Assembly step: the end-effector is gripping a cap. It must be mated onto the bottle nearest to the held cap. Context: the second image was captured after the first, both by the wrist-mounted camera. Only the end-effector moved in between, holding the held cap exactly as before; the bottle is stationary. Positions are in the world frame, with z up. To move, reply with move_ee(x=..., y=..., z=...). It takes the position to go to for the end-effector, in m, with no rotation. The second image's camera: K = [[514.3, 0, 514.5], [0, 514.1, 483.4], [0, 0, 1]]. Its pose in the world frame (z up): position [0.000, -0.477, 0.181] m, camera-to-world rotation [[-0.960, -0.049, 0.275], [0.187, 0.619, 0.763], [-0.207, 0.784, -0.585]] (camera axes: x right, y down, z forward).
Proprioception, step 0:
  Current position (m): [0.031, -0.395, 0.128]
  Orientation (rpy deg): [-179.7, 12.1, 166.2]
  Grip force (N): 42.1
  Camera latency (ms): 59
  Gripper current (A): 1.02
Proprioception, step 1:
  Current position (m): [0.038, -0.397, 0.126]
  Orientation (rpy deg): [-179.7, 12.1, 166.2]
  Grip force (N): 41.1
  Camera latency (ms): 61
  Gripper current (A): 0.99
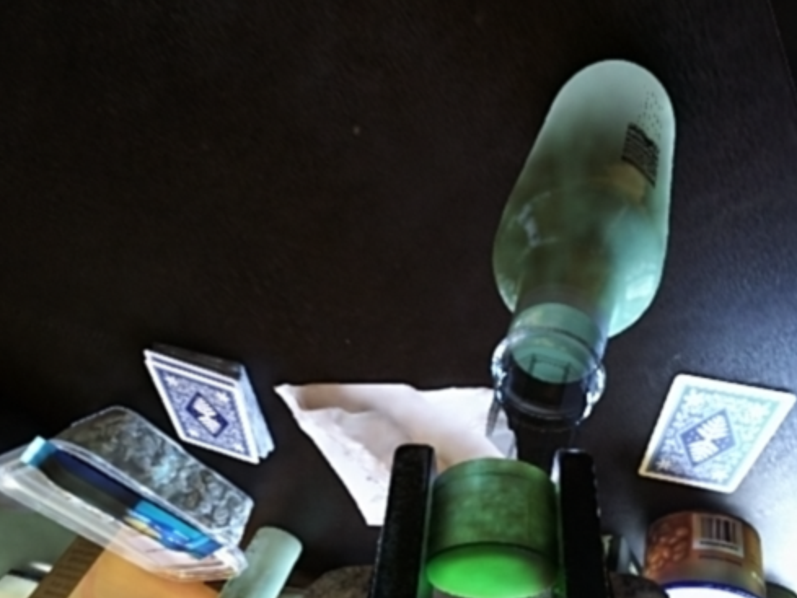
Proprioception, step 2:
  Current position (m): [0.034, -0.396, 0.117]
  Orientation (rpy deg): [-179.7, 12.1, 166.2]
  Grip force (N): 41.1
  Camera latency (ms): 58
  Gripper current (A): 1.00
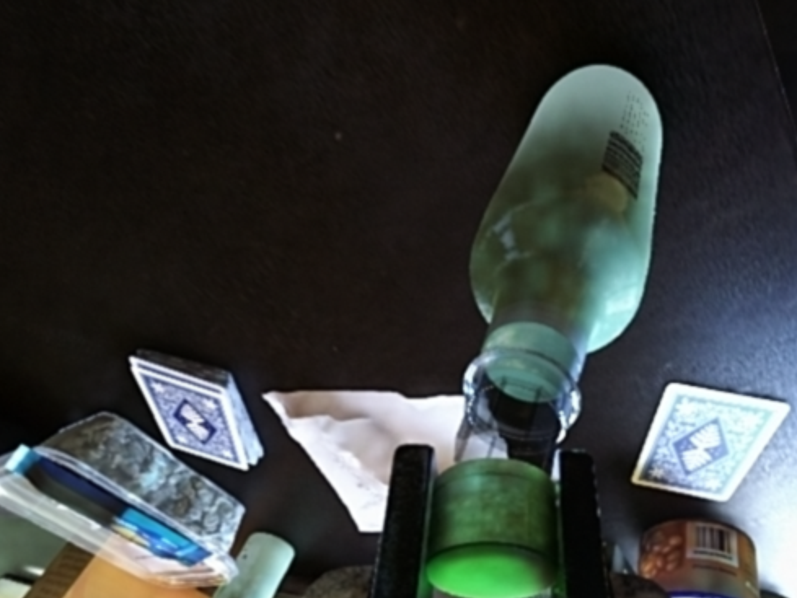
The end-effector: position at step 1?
[0.038, -0.397, 0.126]
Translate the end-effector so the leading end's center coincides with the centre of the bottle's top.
move_ee(x=0.032, y=-0.403, z=0.114)
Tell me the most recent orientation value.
[-179.7, 12.1, 166.2]
